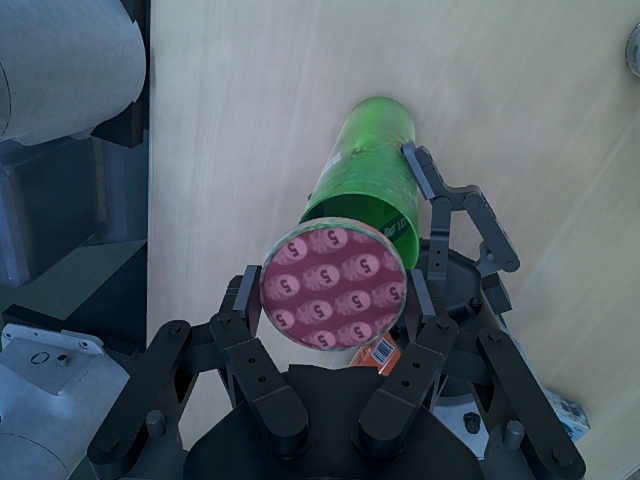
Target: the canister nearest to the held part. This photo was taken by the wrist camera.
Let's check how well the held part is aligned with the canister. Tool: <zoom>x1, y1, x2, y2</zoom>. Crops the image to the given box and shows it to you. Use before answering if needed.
<zoom>230, 110, 500, 380</zoom>
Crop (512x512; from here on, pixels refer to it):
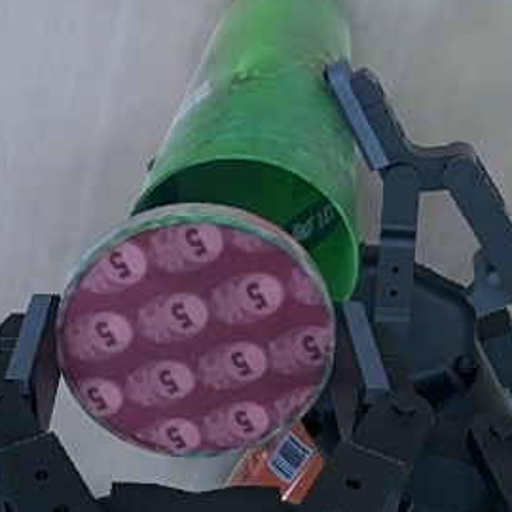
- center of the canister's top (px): [238, 262]
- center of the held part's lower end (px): [195, 329]
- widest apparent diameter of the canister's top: 238 px
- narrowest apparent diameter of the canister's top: 199 px
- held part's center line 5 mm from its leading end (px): [195, 339]
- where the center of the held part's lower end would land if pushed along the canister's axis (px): [209, 276]
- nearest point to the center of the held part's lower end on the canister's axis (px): [226, 315]
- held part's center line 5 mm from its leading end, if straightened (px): [191, 341]
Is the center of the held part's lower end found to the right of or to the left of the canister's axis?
left
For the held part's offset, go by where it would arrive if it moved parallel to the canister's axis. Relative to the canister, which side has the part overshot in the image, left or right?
Left
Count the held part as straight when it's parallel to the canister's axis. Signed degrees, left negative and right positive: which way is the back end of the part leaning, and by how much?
+8.2°
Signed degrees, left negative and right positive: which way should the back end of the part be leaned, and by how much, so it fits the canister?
-8.2°
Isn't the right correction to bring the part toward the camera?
Yes
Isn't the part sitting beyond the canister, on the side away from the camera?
Yes
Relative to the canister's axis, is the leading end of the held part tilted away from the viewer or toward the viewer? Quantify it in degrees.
away, 8.3 deg
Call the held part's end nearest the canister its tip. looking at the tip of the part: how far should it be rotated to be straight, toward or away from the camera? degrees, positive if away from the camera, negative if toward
-8.3°
